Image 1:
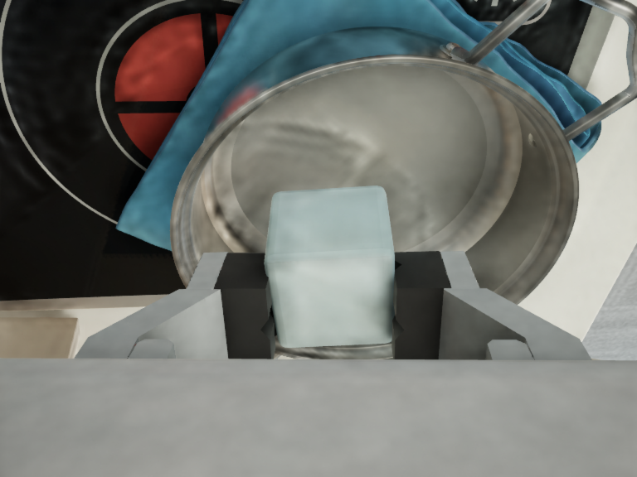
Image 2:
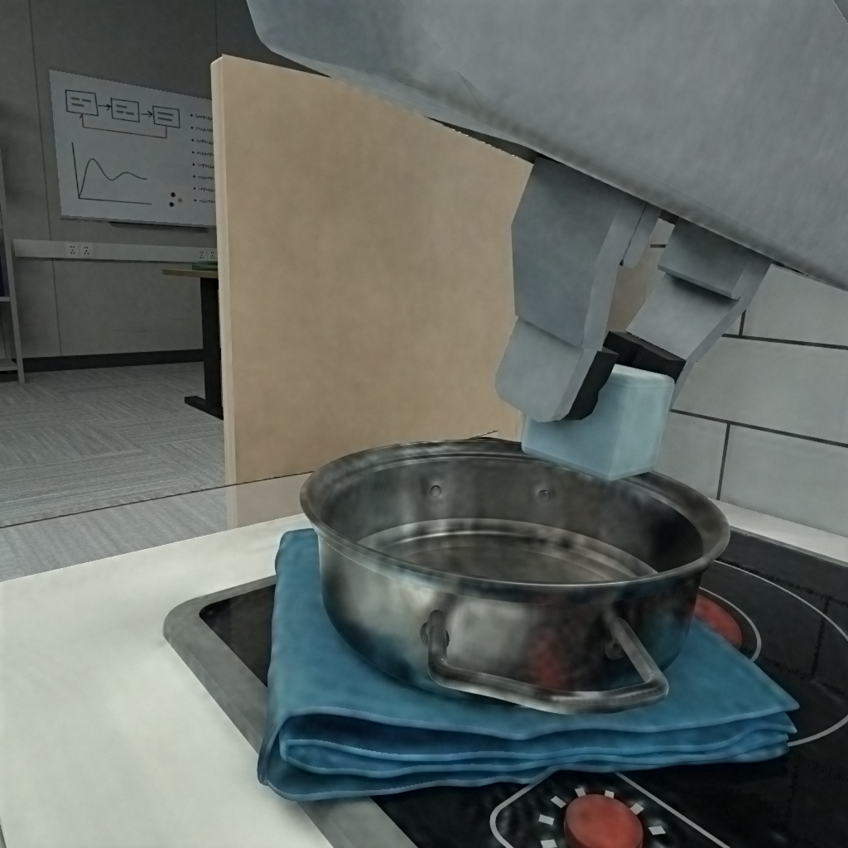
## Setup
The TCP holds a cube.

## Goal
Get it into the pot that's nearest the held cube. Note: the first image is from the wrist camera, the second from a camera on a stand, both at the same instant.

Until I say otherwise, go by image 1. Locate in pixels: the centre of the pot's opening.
(376, 244)
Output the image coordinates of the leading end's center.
(331, 230)
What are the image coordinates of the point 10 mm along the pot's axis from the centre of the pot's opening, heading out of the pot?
(382, 273)
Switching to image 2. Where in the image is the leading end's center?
(586, 462)
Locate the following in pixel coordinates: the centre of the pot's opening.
(507, 493)
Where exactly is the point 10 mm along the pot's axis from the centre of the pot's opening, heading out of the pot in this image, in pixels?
(510, 453)
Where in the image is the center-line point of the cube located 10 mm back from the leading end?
(595, 422)
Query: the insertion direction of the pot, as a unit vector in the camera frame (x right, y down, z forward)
[-0.03, 0.97, 0.23]
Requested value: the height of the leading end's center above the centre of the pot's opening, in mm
8.9
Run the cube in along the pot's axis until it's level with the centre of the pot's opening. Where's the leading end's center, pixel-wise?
(583, 497)
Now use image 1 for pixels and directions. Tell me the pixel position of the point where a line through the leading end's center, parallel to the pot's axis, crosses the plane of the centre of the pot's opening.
(327, 205)
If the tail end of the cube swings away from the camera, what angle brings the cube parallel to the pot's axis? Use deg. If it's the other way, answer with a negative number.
5
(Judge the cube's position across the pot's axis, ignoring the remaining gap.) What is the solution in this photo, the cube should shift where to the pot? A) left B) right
B
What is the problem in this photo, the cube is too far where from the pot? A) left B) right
A
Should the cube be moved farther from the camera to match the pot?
Yes
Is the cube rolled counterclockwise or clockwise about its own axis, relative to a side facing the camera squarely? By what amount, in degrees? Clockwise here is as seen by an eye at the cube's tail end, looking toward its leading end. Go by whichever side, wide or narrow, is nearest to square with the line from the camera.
3° counterclockwise
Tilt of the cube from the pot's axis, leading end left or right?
Right
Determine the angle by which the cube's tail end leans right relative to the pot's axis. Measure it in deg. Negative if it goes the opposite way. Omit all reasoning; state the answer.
-5
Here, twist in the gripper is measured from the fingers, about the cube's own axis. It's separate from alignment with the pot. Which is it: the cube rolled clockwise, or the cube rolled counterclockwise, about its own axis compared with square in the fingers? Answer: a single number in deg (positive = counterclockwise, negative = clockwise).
3
